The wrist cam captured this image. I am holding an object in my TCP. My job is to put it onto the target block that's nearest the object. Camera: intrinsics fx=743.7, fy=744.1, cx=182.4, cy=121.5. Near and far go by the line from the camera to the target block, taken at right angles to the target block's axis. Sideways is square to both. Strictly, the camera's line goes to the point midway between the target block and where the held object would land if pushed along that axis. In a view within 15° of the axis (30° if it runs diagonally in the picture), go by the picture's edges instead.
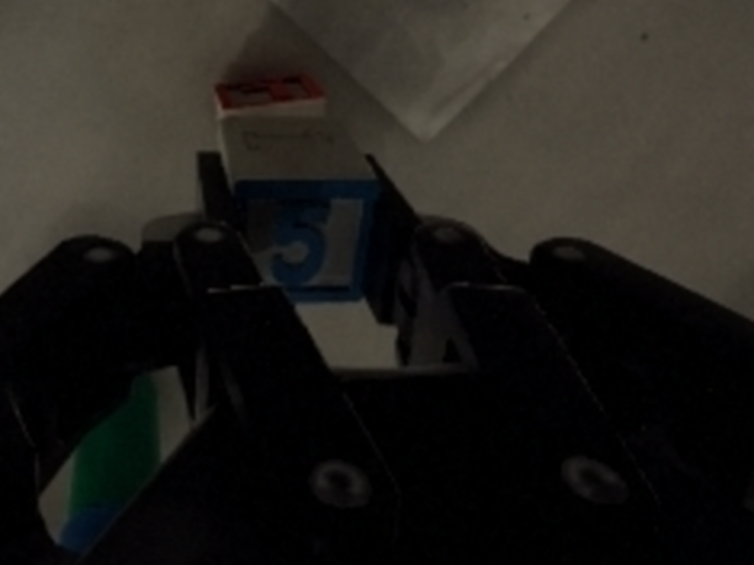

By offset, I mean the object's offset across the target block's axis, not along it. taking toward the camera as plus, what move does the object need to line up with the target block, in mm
-7.8 mm

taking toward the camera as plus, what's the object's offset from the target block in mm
+7.8 mm

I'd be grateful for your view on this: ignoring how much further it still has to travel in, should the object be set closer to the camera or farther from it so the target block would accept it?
farther

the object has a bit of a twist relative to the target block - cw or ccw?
cw

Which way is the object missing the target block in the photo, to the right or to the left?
It's missing it to the left.

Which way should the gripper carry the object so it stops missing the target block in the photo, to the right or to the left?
It should carry it to the right.

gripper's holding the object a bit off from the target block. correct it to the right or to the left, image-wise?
to the right

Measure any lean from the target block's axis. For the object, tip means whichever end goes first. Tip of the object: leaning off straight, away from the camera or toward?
Toward

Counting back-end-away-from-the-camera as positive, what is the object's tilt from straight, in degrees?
7 degrees
